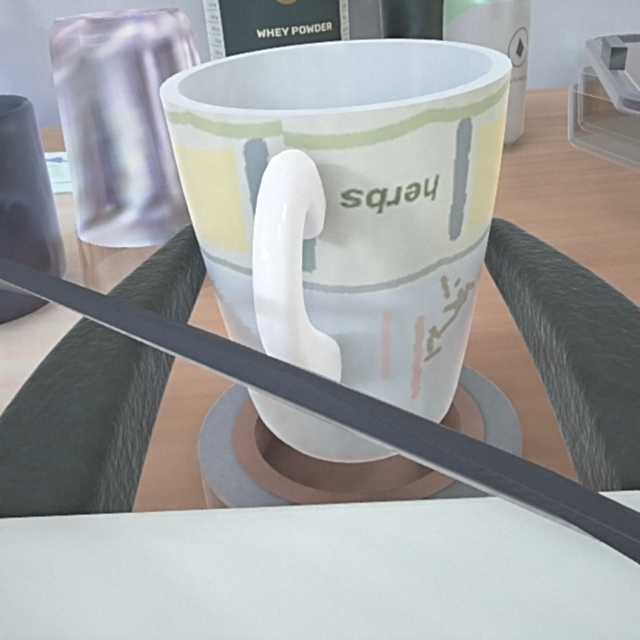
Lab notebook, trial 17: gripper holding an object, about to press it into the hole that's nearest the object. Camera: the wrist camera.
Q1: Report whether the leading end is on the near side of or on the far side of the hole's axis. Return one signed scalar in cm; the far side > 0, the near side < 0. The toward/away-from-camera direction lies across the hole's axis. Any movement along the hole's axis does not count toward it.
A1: -0.02
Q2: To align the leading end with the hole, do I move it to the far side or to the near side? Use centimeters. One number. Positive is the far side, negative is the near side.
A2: +0.02
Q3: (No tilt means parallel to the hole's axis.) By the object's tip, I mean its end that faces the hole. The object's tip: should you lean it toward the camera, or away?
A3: toward
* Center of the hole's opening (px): [356, 421]
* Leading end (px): [354, 405]
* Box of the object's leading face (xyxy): [268, 357, 441, 465]
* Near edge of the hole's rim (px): [360, 493]
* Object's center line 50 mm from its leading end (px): [343, 237]
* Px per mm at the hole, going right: 3.6
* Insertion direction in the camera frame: [0.07, 0.88, 0.47]
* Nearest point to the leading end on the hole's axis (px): [355, 404]
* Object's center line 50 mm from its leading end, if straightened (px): [344, 233]
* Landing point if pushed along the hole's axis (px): [355, 422]
